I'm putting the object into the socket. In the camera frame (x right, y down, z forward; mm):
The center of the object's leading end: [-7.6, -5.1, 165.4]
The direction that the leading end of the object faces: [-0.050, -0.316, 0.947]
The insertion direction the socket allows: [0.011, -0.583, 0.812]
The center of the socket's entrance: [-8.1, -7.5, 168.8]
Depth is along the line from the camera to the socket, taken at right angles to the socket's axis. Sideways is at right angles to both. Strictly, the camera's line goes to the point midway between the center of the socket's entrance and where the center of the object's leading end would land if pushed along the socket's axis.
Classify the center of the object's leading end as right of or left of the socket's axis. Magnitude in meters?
right, 0.001 m

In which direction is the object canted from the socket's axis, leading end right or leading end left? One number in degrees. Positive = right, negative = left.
-2

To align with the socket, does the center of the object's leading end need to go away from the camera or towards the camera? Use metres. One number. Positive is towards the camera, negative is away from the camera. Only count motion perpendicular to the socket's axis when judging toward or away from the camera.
0.000

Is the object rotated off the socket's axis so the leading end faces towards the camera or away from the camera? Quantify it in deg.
away, 17°
